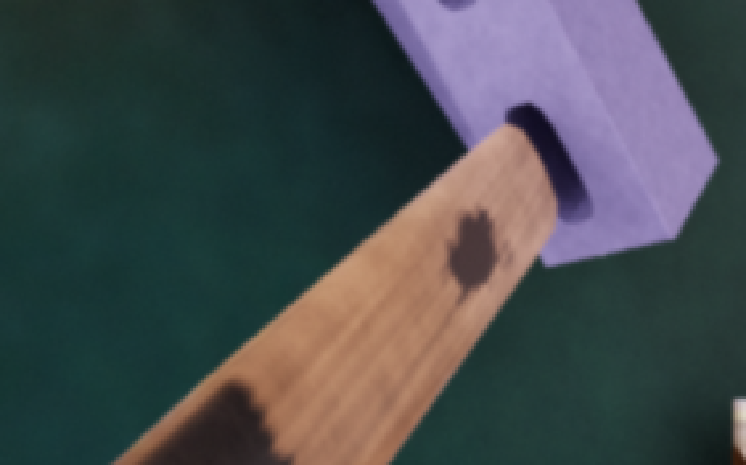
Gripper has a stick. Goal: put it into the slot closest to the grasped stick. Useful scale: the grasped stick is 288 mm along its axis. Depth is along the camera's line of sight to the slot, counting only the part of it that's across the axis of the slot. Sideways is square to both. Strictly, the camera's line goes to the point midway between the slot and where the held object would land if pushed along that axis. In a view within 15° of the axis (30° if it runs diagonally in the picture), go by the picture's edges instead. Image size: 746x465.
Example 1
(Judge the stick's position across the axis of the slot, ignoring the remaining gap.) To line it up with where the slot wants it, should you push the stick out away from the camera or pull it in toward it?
Push out
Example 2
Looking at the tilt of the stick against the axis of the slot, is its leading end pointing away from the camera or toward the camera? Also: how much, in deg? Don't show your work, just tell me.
away, 9°
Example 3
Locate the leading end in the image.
[539, 165]
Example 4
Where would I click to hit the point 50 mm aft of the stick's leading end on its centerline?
[435, 278]
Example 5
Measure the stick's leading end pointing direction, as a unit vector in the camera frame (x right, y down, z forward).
[0.47, -0.30, 0.83]
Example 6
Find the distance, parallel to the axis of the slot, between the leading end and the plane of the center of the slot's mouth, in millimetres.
10.1 mm
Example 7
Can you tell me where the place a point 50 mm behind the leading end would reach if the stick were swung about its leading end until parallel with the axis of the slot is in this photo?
[425, 316]
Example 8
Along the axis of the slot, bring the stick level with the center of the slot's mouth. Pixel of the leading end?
[558, 139]
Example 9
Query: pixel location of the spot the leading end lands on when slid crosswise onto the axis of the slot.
[530, 190]
